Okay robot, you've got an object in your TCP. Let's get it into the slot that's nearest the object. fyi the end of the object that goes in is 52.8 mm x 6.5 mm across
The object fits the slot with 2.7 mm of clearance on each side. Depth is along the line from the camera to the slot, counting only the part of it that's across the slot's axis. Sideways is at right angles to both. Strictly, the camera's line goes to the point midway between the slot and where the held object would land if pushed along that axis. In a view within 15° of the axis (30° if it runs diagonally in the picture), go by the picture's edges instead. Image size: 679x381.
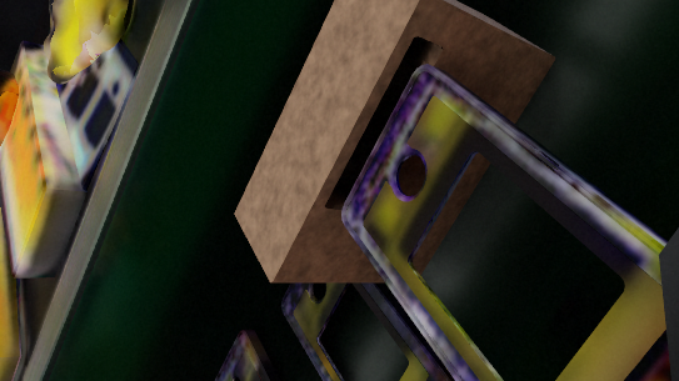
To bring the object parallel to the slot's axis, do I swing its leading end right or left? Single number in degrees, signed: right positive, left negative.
0
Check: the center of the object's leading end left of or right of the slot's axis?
left
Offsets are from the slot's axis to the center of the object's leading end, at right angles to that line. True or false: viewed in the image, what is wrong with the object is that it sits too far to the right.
False
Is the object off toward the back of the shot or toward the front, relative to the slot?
Toward the front
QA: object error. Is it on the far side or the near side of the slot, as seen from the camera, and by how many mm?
Near side, 2 mm
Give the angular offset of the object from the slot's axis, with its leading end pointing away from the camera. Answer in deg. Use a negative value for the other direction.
1
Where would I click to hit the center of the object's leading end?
(384, 142)
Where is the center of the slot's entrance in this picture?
(382, 130)
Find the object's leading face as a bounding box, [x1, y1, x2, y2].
[337, 61, 433, 214]
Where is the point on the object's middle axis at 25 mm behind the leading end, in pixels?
(432, 193)
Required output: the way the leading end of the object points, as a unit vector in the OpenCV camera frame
[-0.51, -0.53, 0.68]
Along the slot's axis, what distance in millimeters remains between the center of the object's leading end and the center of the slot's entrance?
6 mm
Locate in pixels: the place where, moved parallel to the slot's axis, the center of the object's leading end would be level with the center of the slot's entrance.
(374, 132)
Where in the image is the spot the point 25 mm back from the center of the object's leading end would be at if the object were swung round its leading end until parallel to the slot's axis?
(433, 194)
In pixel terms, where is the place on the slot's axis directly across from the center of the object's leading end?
(392, 140)
